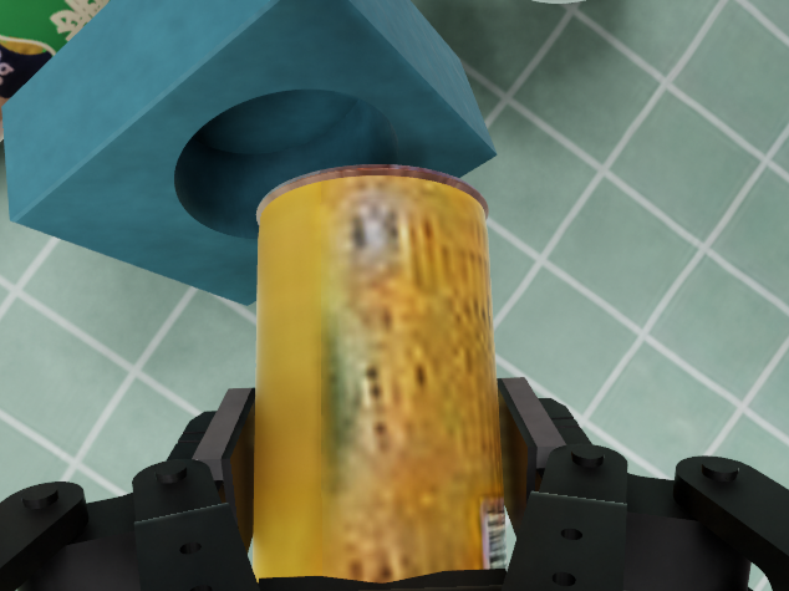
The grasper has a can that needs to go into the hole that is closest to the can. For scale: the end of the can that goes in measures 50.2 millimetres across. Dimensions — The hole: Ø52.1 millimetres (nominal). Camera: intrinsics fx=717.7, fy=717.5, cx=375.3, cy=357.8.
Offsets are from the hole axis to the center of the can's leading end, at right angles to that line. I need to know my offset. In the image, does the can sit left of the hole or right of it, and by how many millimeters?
Right of it, 15.4 mm
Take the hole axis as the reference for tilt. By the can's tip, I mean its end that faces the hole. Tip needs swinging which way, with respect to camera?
Away from the camera.
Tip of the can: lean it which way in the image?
Left
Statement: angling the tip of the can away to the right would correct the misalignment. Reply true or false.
false
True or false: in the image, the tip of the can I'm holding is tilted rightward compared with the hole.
True
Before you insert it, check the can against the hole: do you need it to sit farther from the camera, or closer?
Farther
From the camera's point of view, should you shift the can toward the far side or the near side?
The far side
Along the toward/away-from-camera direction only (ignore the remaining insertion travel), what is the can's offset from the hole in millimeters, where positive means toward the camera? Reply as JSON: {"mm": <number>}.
{"mm": 2.2}
